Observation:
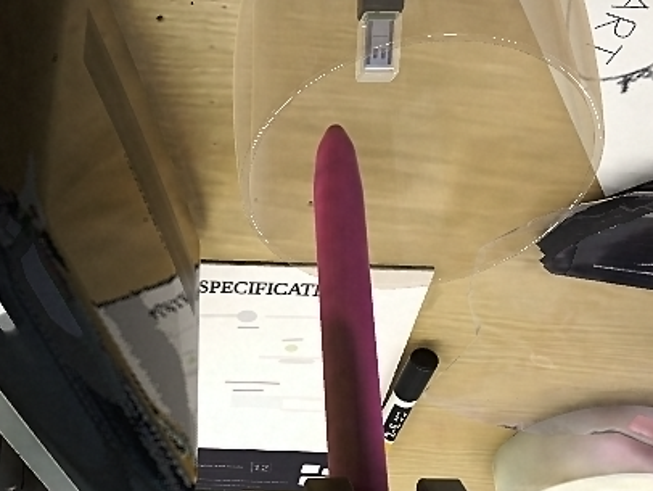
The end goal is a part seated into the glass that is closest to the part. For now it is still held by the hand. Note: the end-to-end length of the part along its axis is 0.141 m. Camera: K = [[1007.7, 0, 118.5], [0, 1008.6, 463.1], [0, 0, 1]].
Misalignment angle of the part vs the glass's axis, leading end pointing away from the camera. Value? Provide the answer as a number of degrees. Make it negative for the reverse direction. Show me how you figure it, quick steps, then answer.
Leading end at [334, 126]
50 mm back along its center line: [348, 321]
If it were straight, that would be at [346, 318]
The difference has a component of 4.2 px away from the camera
At about 3.14 px/mm, that's 4.2 / 3.14 = 1.3 mm
Its tail end leans asin(1.3 / 50) = 1° that way, so its leading end points towards the camera
Answer: -1
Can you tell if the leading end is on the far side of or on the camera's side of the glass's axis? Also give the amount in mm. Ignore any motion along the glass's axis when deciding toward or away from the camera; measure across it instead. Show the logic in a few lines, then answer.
Leading end at [334, 126], glass at [414, 181]
Gap along the axis ≈ 0.2 mm
Pushed straight in, it lands at [334, 125]
Its miss has a component of 67.7 px towards the camera
Scale that way ≈ 3.33 px/mm
Offset = 67.7 / 3.33 = 20.3 mm
Answer: camera's side, 20.3 mm
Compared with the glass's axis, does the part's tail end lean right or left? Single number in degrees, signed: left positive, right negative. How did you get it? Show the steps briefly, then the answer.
Leading end at [334, 126]
50 mm back along its center line: [348, 321]
If it were straight, that would be at [346, 318]
The difference has a component of 1.2 px right
At about 5.43 px/mm, that's 1.2 / 5.43 = 0.2 mm
Its tail end leans asin(0.2 / 50) = 0° that way
Answer: 0
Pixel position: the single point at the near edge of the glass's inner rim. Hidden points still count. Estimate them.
[409, 46]
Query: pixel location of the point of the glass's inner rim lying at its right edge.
[594, 153]
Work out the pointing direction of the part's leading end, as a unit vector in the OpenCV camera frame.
[0.04, -0.89, 0.45]
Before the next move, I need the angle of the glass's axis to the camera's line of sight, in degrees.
47 degrees
